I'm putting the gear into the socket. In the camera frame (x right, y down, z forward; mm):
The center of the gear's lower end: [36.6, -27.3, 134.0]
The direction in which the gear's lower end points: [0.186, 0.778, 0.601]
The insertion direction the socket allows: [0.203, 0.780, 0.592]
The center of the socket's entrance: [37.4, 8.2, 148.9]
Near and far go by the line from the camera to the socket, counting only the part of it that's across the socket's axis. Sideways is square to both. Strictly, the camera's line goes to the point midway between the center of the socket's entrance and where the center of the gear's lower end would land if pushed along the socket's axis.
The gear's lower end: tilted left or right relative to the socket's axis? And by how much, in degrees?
left, 1.1°

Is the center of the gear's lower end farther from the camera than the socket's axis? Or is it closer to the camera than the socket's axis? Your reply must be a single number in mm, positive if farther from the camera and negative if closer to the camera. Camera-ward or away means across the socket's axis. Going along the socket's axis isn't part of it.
+10.6

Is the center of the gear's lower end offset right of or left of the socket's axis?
right

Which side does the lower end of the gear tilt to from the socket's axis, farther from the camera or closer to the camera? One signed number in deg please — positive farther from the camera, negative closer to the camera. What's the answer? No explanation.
+0.3
